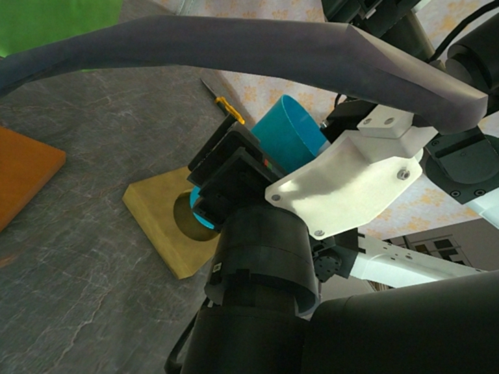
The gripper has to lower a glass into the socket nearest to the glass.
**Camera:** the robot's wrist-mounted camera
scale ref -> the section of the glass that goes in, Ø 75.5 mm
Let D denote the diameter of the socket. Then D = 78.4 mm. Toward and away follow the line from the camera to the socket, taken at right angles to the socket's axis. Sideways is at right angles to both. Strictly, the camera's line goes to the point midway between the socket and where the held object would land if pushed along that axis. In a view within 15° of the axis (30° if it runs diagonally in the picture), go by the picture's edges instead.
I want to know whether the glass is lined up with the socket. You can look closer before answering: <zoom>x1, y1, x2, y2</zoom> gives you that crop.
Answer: <zoom>110, 40, 340, 270</zoom>
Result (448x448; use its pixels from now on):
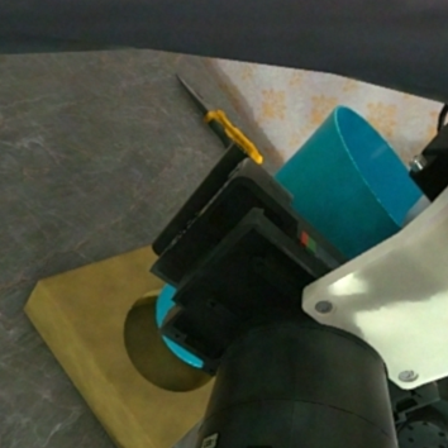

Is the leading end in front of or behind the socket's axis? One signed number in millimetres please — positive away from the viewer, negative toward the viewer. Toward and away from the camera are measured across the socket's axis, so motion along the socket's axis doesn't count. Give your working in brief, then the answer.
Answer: Leading end at (203, 319), socket at (178, 337)
Gap along the axis ≈ 8.4 mm
Pushed straight in, it lands at (197, 323)
Its miss has a component of 23.5 px away from the viewer
Scale that way ≈ 1.11 px/mm
Offset = 23.5 / 1.11 = 21.2 mm
Answer: 21.2

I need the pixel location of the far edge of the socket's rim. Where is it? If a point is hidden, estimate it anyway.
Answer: (212, 313)

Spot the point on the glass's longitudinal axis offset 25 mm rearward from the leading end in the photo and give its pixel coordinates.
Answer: (222, 305)

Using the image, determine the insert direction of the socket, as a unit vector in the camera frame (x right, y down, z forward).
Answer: [-0.66, 0.44, 0.61]

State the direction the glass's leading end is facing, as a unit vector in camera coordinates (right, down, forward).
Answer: [-0.66, 0.45, 0.60]

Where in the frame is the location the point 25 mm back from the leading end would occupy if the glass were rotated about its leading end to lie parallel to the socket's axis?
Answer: (222, 306)
